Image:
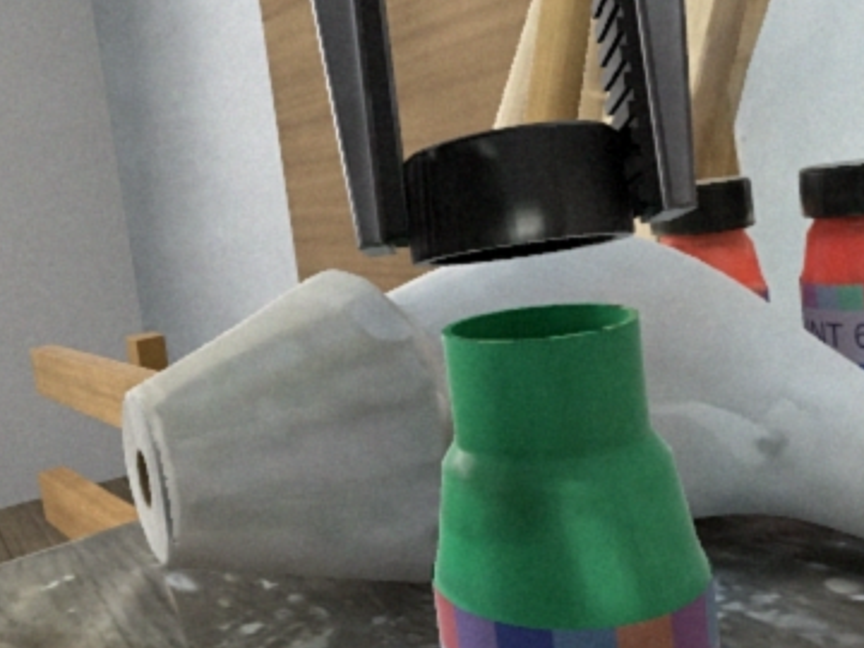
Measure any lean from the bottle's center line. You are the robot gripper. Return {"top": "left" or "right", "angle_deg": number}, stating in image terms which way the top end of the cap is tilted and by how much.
{"top": "left", "angle_deg": 2}
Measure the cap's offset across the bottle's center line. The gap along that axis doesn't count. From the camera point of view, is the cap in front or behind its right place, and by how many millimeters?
Behind, 16.5 mm
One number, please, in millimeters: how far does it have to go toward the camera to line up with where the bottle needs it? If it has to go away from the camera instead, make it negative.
+16.5 mm
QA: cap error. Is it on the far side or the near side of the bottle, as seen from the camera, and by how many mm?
Far side, 16.5 mm
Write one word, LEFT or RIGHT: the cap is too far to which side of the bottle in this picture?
LEFT
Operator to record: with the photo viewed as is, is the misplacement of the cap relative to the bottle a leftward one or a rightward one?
Leftward
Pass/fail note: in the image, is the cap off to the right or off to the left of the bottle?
Off to the left
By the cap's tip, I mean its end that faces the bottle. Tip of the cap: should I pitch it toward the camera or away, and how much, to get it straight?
Away, 10°
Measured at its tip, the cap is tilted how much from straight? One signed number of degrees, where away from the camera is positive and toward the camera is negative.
-10°
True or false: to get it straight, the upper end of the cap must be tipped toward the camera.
True
